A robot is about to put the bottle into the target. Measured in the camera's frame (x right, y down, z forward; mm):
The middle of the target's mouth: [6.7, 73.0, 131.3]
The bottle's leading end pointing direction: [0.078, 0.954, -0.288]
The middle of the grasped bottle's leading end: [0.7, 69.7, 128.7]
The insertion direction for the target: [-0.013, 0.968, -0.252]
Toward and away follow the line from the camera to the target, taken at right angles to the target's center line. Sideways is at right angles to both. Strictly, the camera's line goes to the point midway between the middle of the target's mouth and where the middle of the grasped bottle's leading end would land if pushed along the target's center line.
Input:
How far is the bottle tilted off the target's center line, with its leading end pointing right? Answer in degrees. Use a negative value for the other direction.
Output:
5.3

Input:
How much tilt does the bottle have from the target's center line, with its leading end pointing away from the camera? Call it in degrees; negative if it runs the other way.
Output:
-2.0

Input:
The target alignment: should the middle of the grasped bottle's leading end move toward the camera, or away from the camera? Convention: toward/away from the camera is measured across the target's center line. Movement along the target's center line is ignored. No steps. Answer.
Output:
away

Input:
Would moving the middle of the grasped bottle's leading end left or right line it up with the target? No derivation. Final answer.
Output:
right
